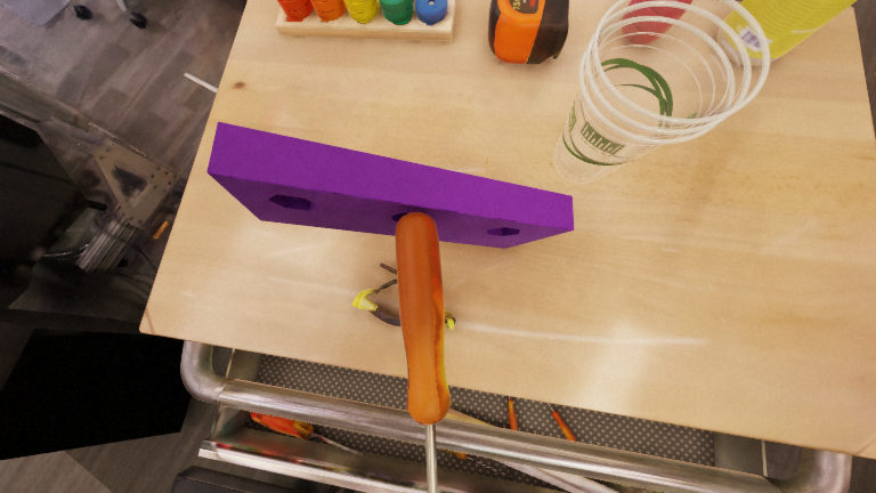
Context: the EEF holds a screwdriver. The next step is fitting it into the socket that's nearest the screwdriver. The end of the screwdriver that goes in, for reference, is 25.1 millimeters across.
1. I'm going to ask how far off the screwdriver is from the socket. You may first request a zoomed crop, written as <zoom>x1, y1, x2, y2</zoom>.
<zoom>320, 150, 530, 360</zoom>
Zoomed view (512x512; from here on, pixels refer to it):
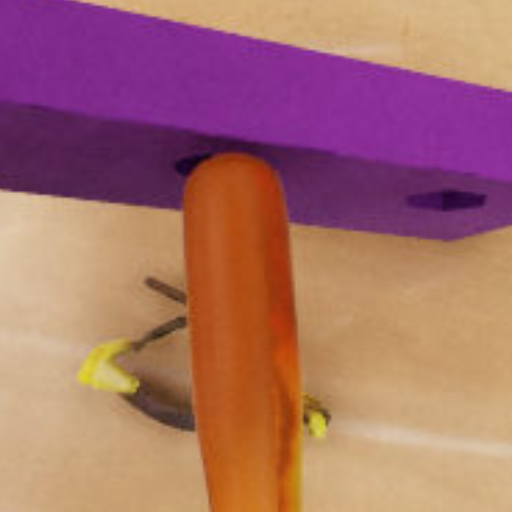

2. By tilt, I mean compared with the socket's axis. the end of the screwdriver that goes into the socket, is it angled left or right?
left

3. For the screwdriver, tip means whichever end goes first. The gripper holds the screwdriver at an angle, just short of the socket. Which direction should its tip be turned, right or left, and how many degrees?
Right, 6 degrees

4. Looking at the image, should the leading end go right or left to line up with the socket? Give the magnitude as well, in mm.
Left, 1.7 mm

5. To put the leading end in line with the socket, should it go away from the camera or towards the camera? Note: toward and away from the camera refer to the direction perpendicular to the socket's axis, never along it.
Away

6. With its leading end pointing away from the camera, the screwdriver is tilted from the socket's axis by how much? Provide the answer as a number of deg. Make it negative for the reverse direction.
2

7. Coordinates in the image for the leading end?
(231, 157)

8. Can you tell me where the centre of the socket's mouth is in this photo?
(224, 170)

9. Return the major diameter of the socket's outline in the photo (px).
101 px

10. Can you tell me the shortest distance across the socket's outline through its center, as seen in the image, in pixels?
28 px

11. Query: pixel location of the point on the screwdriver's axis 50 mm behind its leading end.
(243, 366)

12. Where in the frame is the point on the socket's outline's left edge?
(173, 167)

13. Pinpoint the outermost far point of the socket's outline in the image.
(223, 183)

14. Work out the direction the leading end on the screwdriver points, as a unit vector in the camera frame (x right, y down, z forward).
[-0.07, -0.98, 0.21]

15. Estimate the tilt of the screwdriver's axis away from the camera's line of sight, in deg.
71°

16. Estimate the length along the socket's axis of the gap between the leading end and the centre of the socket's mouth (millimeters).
1.9 mm

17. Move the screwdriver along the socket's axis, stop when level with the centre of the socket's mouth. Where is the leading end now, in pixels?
(232, 150)

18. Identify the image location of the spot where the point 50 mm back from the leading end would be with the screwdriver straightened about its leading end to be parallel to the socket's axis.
(219, 366)
